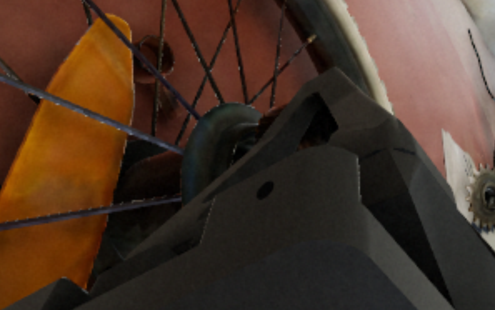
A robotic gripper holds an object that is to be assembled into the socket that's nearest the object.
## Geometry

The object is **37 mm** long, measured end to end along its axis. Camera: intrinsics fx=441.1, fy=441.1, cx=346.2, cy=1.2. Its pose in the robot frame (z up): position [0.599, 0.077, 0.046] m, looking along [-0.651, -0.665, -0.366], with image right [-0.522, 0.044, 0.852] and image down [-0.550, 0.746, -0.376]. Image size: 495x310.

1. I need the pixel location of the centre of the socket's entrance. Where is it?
(266,177)
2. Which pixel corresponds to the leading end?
(276,140)
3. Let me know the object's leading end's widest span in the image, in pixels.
65 px
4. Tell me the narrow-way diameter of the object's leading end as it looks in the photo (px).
45 px
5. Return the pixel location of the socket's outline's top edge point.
(255,128)
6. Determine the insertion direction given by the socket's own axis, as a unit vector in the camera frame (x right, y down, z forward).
[-0.85, 0.38, 0.37]
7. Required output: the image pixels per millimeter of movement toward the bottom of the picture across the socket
3.0
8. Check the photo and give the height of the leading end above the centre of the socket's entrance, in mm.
3.8 mm
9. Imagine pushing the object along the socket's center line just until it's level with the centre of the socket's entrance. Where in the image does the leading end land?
(268,143)
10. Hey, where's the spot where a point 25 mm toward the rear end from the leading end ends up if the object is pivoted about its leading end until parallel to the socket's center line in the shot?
(333,121)
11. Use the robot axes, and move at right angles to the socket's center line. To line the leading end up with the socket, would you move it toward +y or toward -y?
+y
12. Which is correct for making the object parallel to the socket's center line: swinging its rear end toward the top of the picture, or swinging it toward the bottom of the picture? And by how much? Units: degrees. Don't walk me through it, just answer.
up, 3 degrees
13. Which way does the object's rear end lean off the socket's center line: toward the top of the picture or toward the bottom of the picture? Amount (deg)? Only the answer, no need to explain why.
down, 3 degrees
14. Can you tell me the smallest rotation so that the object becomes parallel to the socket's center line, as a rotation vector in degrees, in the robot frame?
[7, -7, 0]
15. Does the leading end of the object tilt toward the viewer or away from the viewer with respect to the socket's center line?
away
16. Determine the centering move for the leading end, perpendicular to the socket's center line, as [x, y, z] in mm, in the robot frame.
[-0.6, 12.2, 0.0]
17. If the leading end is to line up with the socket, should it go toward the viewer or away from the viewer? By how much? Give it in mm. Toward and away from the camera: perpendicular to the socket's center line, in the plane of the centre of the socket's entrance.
toward, 5.2 mm
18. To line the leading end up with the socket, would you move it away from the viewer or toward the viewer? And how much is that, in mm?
toward, 5.2 mm
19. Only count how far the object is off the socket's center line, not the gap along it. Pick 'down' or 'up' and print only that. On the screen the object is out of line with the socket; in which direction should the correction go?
down
